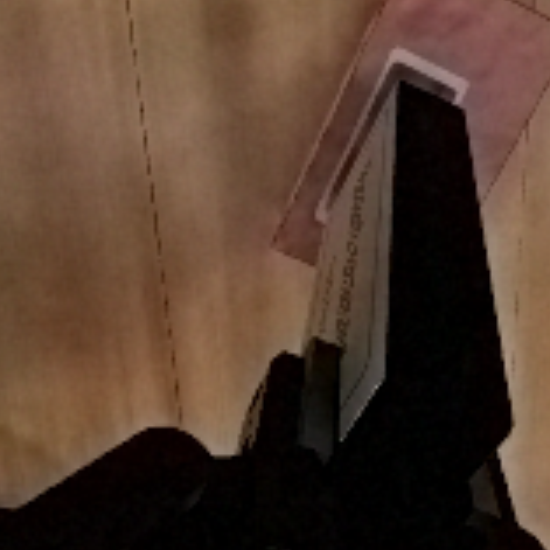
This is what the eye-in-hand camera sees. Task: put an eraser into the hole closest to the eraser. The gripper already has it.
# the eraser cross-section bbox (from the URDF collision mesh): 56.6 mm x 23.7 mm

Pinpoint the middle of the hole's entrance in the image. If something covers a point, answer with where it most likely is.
x=388, y=152

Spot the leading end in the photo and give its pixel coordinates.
x=391, y=166

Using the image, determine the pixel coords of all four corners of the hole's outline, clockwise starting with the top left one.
x=394, y=59, x=459, y=91, x=383, y=237, x=322, y=209

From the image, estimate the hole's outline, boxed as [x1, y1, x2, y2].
[322, 59, 459, 237]

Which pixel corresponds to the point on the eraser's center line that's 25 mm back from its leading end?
x=389, y=203

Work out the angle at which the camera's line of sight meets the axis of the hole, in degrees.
12.1

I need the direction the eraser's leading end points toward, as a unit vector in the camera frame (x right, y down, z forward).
[0.08, -0.55, 0.83]

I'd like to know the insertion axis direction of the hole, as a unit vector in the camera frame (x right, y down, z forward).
[0.01, -0.35, 0.94]

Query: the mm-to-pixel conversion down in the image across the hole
2.9

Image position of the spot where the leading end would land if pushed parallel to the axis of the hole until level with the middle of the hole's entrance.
x=389, y=156

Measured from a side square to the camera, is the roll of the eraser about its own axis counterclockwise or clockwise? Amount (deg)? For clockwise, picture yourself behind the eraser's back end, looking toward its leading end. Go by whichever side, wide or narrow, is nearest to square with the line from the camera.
23.7° clockwise

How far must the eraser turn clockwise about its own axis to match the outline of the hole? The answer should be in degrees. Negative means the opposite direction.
0.3

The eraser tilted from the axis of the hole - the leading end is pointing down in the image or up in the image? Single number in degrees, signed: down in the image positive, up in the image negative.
-13.3

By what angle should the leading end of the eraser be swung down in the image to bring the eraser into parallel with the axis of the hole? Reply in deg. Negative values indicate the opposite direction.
13.3

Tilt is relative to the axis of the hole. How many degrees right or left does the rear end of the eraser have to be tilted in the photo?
3.9° right.

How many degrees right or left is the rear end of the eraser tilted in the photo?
3.9° left.
